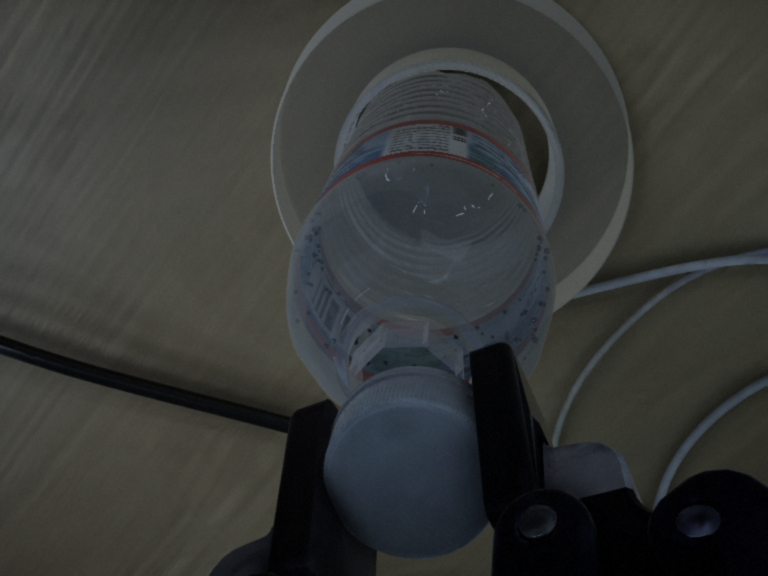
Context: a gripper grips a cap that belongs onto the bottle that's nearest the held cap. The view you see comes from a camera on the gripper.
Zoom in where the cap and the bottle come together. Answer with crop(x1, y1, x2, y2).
crop(280, 216, 640, 576)
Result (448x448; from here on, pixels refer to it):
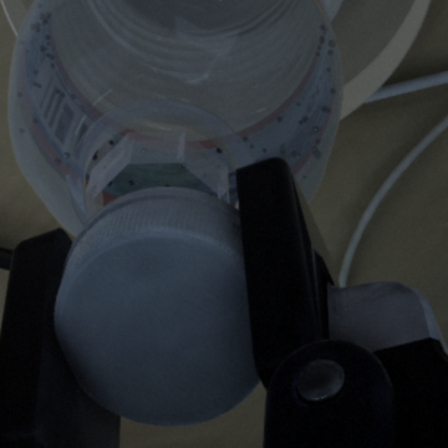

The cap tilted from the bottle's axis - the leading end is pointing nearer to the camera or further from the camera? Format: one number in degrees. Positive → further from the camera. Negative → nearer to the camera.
+6

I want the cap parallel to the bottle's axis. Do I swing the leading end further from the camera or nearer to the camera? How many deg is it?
6° nearer

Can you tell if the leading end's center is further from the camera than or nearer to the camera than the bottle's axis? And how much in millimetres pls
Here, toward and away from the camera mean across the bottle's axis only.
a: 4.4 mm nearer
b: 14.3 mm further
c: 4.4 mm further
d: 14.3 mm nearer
a

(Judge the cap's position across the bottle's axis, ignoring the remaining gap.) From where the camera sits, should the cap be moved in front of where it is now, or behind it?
behind

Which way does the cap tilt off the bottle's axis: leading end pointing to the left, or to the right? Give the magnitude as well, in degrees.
3° right

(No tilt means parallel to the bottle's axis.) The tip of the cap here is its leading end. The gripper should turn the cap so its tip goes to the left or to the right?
So the tip goes to the left.

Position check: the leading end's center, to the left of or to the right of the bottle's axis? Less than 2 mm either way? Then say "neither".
Right
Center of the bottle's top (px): (157, 218)
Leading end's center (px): (172, 287)
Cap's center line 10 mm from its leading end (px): (164, 324)
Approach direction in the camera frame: [0.09, -0.38, 0.92]
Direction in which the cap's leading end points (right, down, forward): [0.13, -0.28, 0.95]
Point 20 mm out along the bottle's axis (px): (147, 289)

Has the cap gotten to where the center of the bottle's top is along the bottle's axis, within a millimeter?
No
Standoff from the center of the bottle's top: 25.7 mm
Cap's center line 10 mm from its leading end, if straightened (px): (167, 331)
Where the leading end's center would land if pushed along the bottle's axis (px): (181, 195)
